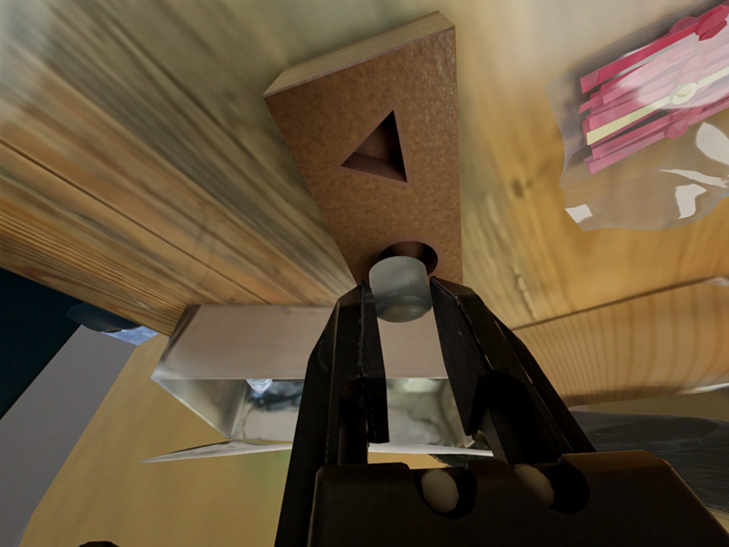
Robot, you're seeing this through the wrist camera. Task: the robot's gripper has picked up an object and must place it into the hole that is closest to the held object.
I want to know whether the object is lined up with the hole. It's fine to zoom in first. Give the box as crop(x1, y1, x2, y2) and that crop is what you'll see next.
crop(340, 170, 500, 330)
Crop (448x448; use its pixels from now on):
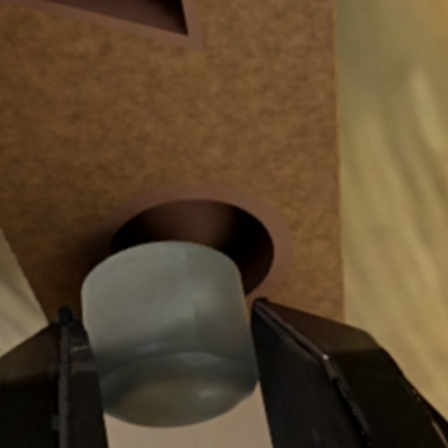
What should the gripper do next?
Tilt the object's tail end 3 degrees left and 8 degrees to the near side, pivoting on its leading end. Move the object 4.2 mm right. Then slide it straight in.
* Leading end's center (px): (160, 286)
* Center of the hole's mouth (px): (188, 261)
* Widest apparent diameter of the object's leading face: 159 px
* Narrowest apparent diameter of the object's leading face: 86 px
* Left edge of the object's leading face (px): (82, 295)
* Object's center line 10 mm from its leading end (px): (168, 349)
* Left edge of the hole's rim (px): (105, 266)
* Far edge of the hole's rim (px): (190, 313)
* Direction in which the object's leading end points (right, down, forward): [-0.04, -0.84, 0.55]
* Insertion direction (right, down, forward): [0.04, -0.76, 0.65]
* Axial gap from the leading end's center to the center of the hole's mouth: 4.0 mm
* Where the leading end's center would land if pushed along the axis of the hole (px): (159, 265)
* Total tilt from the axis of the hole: 9 degrees
